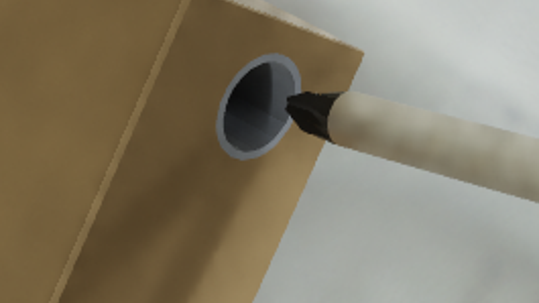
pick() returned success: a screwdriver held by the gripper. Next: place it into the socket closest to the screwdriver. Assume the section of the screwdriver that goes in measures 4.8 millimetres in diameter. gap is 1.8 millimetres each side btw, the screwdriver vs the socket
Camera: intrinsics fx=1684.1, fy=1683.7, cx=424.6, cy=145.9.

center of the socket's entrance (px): (259, 107)
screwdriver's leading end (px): (290, 103)
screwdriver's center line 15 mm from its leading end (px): (418, 138)
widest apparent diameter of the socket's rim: 97 px
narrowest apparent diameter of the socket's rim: 62 px
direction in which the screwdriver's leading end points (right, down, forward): [-0.74, -0.21, 0.65]
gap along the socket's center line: 2.0 mm
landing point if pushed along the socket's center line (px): (274, 94)
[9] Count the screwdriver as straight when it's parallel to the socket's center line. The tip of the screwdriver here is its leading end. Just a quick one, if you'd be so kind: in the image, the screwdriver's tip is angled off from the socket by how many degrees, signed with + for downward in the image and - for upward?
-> +9.2°
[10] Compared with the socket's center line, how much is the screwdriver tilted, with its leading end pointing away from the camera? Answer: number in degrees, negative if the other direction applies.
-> 6.8
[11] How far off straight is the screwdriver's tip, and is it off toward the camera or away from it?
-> 6.8°, away from the camera
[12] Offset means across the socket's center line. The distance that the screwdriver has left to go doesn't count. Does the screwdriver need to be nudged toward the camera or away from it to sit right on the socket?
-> Toward it
